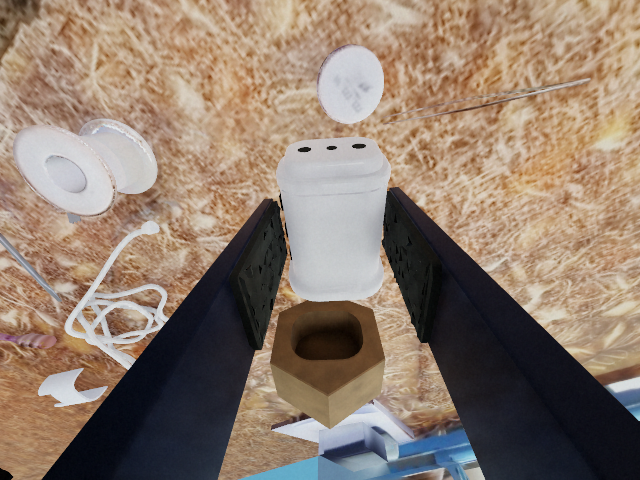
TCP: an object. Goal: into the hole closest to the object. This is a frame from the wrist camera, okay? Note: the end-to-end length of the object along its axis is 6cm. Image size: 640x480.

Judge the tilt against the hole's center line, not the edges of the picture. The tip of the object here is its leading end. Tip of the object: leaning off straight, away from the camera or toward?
Away
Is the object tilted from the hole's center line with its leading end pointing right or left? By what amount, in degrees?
Right, 1°
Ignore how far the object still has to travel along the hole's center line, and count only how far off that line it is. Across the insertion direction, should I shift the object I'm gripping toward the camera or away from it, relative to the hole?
I should shift it away from the camera.
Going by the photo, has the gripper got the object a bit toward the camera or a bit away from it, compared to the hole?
A bit toward the camera, 13.9 mm.
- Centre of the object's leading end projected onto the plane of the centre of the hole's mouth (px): [336, 351]
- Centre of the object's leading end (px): [335, 272]
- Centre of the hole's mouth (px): [326, 332]
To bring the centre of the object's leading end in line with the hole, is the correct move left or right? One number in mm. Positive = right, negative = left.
-6.1
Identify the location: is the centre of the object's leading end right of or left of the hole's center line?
Right
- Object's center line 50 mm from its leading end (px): [332, 175]
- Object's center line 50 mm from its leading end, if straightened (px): [333, 167]
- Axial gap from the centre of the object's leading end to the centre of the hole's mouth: 60.8 mm
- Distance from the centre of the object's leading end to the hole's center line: 15.2 mm
